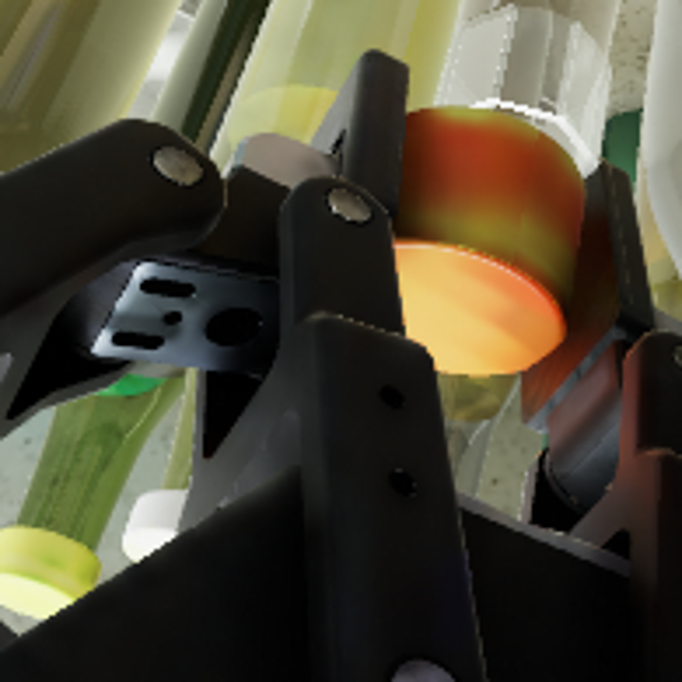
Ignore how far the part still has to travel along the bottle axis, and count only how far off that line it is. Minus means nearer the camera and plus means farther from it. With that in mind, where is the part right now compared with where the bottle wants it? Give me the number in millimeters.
-1.7 mm
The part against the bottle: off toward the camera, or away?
toward the camera
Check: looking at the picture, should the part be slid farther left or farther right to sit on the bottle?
Farther right
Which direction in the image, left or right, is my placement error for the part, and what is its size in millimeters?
Left, 3.9 mm
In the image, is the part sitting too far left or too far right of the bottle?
Left
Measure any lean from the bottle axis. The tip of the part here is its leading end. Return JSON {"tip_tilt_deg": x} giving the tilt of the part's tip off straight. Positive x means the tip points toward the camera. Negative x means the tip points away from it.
{"tip_tilt_deg": 2.2}
